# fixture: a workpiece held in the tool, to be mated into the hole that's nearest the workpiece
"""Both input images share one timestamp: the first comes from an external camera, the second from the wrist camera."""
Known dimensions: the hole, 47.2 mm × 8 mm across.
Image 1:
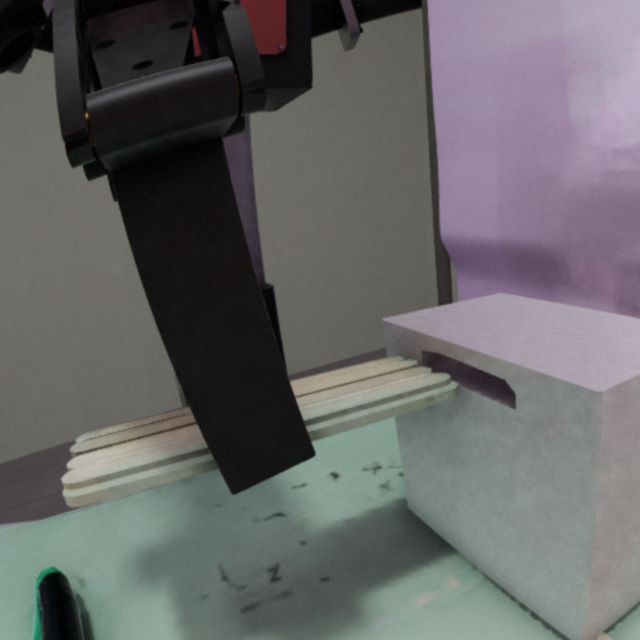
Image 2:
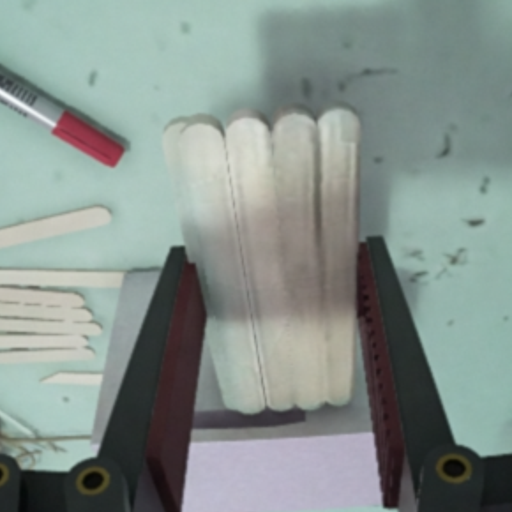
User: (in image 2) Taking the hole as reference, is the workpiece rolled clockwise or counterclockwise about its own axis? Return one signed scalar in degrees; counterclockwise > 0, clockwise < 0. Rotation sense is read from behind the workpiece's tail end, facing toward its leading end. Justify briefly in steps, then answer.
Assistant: Across its leading end, its midline runs from (231, 410) to (349, 400)
Matched to the hole, that would run from (231, 408) to (349, 402)
So it's rolled about 2° counterclockwise
So: 2

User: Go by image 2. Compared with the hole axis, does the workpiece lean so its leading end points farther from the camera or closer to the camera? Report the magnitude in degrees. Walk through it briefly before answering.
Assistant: If it were straight, the workpiece would be seen about 34° from end-on
It's seen about 33° from end-on
Its tail end leans 34 - 33 = 1° closer to the camera, so its leading end points farther from the camera
So: farther, 1 degree

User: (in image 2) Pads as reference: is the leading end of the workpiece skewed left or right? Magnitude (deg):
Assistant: 0 degrees

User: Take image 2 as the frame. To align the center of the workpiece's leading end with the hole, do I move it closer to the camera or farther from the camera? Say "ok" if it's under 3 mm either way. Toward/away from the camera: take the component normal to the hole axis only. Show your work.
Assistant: Image 2: leading end at (290, 405), hole at (236, 418)
Image 1: leading end at (426, 371), hole at (463, 374)
Let g be the gap along the axis, d the offset away from image 2's camera, and s the offset to the right in image 2
s ≈ 18.9 mm
In image 2 it looks -0.1 mm out along the axis: 0.55 g + 0.83 d - 0.06 s = -0.1
In image 1 it looks 11.0 mm out along the axis: 0.85 g + 0.14 d + 0.51 s = 11.0
Solving: g = 1.6 mm, d = 0.2 mm
So: ok

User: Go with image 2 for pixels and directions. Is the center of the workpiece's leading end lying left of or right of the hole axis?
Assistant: right

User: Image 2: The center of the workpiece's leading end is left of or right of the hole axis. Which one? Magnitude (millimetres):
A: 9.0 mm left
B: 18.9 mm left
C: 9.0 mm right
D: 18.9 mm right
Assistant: D
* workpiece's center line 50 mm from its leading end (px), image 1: (280, 410)
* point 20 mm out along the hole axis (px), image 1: (404, 393)
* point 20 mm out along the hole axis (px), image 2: (228, 385)
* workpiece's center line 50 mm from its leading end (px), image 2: (279, 310)
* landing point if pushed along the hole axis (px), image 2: (290, 408)
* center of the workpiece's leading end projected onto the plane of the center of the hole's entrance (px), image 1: (430, 370)
